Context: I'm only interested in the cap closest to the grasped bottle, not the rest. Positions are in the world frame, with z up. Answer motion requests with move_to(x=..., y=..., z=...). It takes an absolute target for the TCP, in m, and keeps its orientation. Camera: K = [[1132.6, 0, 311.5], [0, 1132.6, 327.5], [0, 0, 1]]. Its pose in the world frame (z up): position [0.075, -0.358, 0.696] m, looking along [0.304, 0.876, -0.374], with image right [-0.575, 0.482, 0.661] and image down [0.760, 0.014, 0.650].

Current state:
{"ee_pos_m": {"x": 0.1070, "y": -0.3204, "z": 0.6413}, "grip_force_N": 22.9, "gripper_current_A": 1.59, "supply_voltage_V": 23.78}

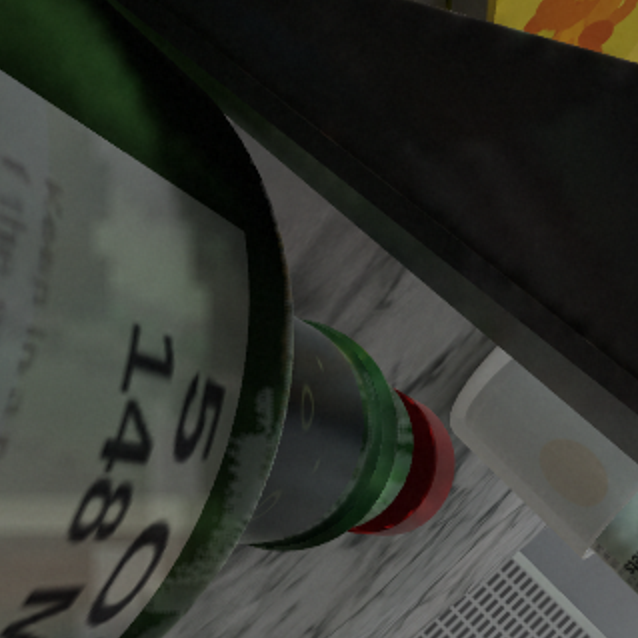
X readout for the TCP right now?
0.1070

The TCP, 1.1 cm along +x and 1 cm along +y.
move_to(x=0.1180, y=-0.3104, z=0.6413)
